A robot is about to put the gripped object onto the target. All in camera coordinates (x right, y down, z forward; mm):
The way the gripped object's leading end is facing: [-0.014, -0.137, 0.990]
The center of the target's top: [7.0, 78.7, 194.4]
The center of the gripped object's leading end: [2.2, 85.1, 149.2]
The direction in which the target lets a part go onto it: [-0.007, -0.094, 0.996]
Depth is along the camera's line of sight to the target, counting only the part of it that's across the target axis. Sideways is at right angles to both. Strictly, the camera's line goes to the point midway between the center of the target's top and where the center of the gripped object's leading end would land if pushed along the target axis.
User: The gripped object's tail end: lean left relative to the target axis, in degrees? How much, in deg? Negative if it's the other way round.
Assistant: 0

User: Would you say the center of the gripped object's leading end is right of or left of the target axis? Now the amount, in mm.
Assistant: 5.2 mm left

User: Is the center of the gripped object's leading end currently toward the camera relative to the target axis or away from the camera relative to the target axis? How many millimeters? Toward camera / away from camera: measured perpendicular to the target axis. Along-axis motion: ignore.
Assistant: 1.8 mm away

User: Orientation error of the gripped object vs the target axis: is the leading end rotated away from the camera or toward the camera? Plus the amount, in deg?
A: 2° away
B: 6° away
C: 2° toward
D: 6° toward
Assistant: C
